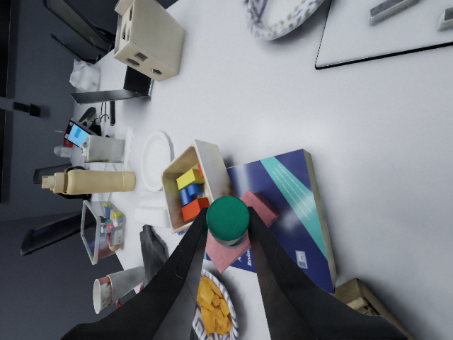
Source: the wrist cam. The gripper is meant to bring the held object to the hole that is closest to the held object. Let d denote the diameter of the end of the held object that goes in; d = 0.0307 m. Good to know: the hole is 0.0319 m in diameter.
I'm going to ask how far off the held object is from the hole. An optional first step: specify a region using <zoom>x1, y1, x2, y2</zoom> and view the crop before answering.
<zoom>170, 180, 270, 280</zoom>
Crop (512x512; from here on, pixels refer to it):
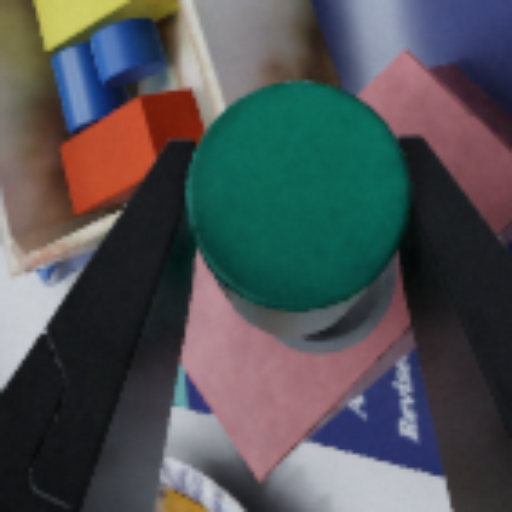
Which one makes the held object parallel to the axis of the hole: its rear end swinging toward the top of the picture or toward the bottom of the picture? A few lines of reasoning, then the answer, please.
Leading end at (292, 253)
50 mm back along its center line: (291, 192)
If it were straight, that would be at (220, 241)
The difference has a component of 48.6 px toward the top of the picture
At about 7.42 px/mm, that's 48.6 / 7.42 = 6.5 mm
Its rear end leans asin(6.5 / 50) = 7° that way, so its leading end points toward the bottom of the picture
Answer: Down
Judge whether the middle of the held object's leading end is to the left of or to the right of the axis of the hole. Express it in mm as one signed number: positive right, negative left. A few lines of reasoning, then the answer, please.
Leading end at (292, 253), hole at (318, 264)
Gap along the axis ≈ 26.7 mm
Pushed straight in, it lands at (315, 256)
Its miss has a component of 2.8 px left
Scale that way ≈ 4.17 px/mm
Offset = 2.8 / 4.17 = 0.7 mm
Answer: -0.7
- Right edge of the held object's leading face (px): (368, 255)
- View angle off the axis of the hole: 10°
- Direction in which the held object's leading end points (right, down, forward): [0.00, 0.53, 0.85]
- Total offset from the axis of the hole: 1.8 mm
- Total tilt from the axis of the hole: 14°
